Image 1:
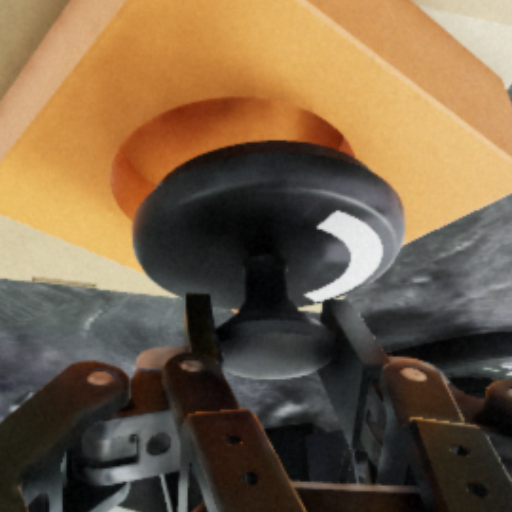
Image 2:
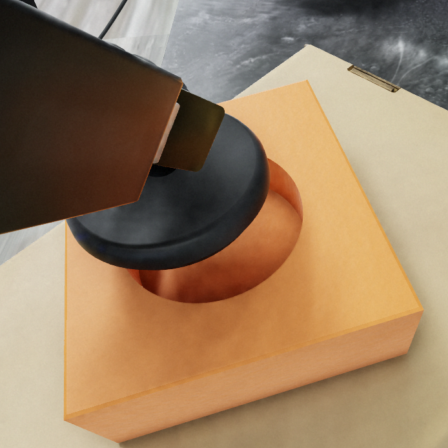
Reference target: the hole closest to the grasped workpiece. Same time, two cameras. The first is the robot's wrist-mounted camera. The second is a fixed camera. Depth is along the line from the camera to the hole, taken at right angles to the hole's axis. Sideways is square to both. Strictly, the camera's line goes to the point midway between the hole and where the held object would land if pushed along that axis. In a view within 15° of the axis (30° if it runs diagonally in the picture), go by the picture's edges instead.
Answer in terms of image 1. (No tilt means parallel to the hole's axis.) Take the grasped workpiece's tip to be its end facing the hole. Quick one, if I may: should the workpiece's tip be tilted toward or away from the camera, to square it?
Away

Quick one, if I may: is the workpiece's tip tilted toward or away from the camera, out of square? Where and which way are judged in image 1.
Toward

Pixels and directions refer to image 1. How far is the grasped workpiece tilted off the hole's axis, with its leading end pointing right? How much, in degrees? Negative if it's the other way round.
-1

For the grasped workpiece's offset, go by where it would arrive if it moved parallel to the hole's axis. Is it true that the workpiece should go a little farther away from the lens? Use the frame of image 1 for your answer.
Yes

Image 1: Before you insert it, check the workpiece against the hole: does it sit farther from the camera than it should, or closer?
Closer

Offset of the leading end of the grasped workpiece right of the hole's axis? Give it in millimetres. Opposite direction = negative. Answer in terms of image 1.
9

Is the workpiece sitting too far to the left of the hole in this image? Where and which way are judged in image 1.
No
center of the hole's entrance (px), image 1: x=230, y=187
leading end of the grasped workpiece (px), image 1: x=261, y=214
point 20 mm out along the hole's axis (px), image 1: x=231, y=240
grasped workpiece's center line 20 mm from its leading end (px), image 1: x=265, y=274
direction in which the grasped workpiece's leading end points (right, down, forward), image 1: [0.05, -0.86, 0.50]
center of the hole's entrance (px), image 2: x=209, y=216
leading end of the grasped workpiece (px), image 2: x=174, y=196
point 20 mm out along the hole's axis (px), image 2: x=197, y=185
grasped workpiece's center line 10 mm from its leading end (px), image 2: x=167, y=178
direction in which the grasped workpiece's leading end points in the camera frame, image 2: [0.09, 0.61, 0.78]
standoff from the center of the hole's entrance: 15 mm
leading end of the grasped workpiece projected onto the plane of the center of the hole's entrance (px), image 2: x=184, y=217
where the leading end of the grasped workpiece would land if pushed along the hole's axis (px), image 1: x=259, y=176
